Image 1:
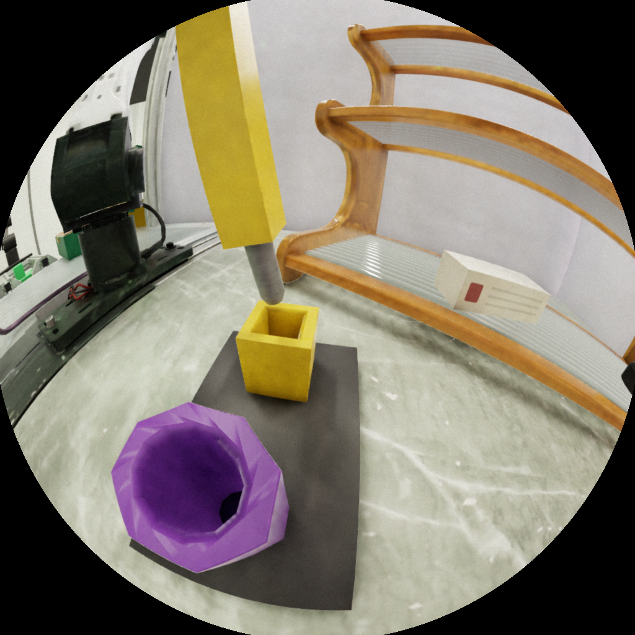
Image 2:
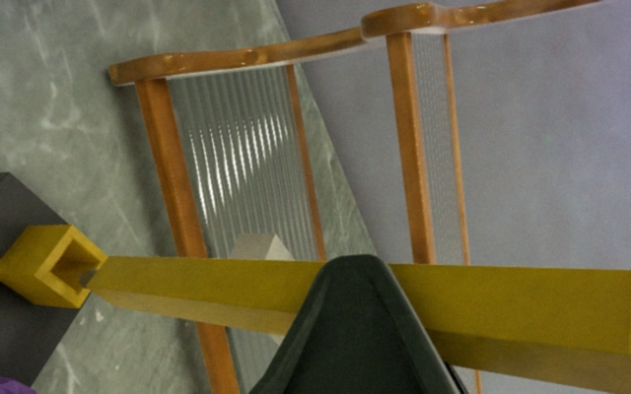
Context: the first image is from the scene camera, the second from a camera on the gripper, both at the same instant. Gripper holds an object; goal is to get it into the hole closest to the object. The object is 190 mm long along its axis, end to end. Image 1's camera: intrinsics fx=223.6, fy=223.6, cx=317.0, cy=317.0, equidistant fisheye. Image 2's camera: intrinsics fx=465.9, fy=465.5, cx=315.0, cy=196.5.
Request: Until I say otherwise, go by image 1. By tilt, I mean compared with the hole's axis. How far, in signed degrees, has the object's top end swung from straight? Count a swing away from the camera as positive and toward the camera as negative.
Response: -5°
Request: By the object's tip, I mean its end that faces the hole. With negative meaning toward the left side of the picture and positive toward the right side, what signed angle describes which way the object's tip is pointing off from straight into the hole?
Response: +13°
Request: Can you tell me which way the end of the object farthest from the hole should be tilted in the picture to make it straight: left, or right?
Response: Right
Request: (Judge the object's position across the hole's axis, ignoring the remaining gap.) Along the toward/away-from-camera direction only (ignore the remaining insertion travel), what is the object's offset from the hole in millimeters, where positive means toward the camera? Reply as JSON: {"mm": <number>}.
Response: {"mm": 5}
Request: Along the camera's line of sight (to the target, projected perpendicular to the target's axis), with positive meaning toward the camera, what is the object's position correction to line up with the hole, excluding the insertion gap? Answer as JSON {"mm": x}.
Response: {"mm": -5}
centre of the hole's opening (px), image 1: x=281, y=320
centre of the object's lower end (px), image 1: x=274, y=300
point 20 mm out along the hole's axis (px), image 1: x=281, y=270
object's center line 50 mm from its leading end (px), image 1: x=232, y=135
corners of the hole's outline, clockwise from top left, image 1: x=265, y=306, x=306, y=311, x=299, y=338, x=251, y=331
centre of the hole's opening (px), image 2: x=75, y=266
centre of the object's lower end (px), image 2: x=86, y=278
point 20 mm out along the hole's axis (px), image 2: x=108, y=267
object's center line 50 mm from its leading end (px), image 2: x=151, y=285
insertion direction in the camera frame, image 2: [-0.90, 0.04, 0.44]
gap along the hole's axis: 12 mm
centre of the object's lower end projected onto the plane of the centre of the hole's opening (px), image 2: x=66, y=277
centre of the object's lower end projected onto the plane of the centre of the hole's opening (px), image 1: x=275, y=330
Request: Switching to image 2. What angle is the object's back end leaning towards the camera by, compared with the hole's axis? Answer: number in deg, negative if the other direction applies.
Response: +14
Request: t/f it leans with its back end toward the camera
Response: true
